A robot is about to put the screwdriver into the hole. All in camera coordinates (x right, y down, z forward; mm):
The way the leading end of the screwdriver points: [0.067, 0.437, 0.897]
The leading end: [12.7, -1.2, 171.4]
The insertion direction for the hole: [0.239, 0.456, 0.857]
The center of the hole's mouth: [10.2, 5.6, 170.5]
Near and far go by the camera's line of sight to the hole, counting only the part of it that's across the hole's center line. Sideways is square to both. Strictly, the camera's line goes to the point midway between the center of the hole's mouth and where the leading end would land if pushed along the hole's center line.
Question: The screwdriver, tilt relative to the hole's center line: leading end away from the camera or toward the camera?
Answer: away

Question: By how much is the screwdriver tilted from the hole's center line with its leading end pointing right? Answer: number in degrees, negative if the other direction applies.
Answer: -9

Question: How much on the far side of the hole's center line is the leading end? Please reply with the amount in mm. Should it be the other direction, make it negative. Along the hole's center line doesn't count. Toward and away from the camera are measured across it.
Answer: 5.3

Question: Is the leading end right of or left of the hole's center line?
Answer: right
